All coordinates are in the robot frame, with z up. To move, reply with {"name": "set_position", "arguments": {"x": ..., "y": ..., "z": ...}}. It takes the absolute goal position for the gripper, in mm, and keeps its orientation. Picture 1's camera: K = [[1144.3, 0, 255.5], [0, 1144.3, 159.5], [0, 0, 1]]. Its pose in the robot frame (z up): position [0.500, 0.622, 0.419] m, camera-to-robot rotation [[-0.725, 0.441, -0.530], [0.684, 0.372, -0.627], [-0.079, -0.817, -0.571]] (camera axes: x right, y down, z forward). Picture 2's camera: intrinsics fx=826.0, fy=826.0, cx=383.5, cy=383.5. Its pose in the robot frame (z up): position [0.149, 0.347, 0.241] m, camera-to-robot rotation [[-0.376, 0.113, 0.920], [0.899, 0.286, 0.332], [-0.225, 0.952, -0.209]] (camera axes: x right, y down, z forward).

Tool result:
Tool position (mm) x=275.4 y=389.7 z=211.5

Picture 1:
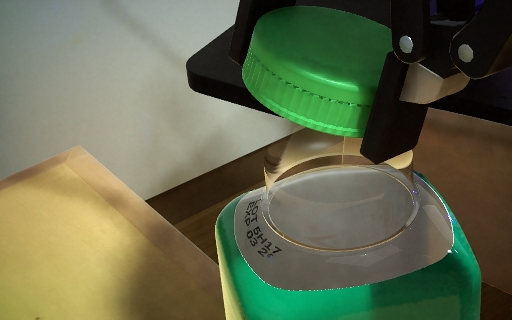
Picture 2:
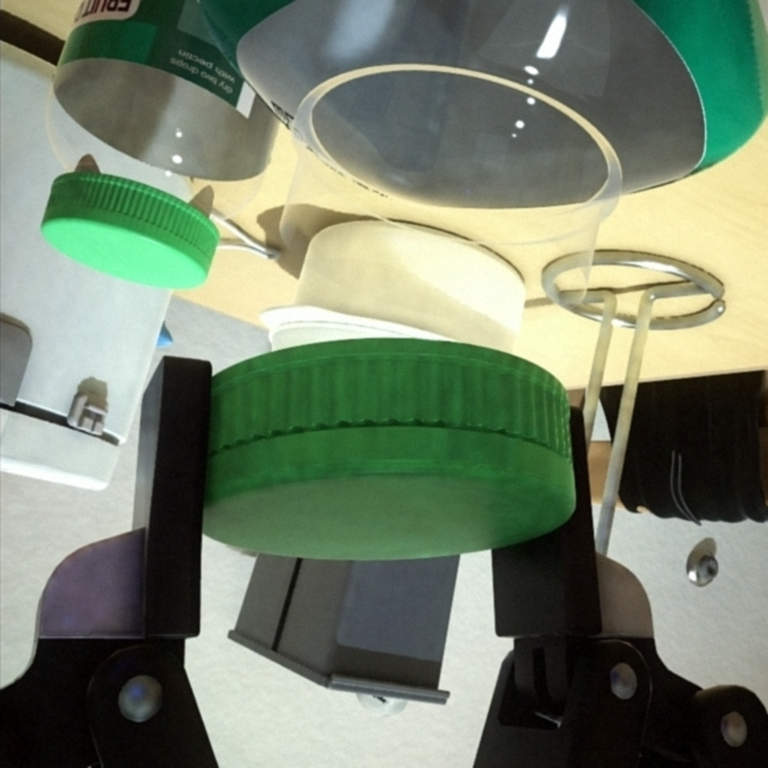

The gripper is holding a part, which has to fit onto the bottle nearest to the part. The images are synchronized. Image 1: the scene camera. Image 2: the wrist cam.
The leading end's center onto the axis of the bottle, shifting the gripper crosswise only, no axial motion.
{"name": "set_position", "arguments": {"x": 274.7, "y": 392.2, "z": 211.5}}
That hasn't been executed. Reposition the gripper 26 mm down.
{"name": "set_position", "arguments": {"x": 275.4, "y": 389.7, "z": 185.5}}
